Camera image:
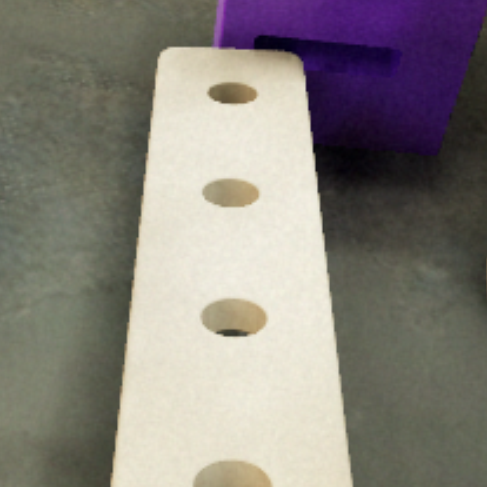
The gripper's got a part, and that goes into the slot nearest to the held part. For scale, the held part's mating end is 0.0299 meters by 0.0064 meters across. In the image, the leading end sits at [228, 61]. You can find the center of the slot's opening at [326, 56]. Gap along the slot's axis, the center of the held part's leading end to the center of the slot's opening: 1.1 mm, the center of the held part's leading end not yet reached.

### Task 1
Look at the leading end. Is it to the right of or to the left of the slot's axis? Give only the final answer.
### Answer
left
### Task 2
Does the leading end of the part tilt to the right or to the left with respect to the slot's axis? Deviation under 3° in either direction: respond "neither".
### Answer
neither
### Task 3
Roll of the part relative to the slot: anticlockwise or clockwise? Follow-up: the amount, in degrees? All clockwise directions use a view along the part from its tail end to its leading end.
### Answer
4° anticlockwise
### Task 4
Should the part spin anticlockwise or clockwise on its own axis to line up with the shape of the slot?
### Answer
clockwise
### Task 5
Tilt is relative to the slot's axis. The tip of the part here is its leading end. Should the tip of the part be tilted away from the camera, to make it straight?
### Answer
No
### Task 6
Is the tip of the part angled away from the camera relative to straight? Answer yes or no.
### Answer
yes
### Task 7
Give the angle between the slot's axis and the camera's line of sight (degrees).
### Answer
38
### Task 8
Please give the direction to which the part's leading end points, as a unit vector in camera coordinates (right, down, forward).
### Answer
[0.01, -0.66, 0.75]
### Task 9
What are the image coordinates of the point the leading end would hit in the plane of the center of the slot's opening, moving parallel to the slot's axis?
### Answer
[229, 57]
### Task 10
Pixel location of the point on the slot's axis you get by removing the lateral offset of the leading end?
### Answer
[326, 60]
